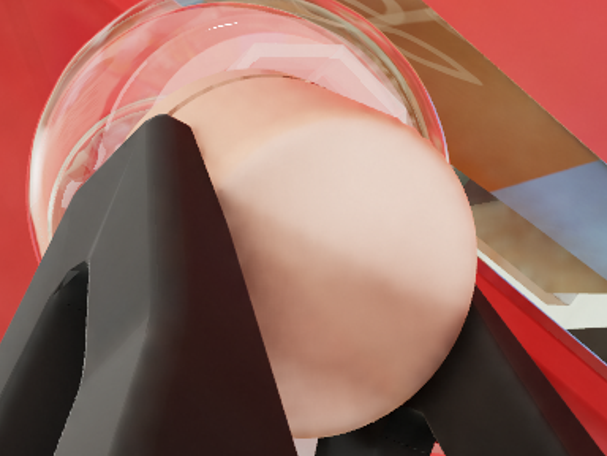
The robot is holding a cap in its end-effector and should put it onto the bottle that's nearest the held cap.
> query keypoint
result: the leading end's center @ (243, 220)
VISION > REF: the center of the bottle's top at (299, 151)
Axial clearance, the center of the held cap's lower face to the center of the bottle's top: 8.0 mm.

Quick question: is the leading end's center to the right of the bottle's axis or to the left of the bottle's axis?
Left

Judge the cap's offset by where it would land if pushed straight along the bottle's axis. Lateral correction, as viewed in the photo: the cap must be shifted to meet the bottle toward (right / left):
Right

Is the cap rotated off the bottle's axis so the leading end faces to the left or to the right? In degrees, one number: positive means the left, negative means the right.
16

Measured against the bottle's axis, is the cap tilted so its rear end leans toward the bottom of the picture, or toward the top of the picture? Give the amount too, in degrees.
Down, 17°

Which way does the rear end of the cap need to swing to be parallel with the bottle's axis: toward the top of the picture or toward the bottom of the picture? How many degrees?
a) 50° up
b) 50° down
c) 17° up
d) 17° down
c

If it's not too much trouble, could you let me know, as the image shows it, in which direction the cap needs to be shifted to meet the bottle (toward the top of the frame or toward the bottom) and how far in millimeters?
Toward the top of the frame, 7.4 mm

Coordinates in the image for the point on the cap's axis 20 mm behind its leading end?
(333, 279)

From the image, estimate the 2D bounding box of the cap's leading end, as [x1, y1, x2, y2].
[95, 69, 380, 367]

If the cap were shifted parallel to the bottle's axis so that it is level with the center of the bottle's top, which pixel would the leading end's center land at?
(234, 223)
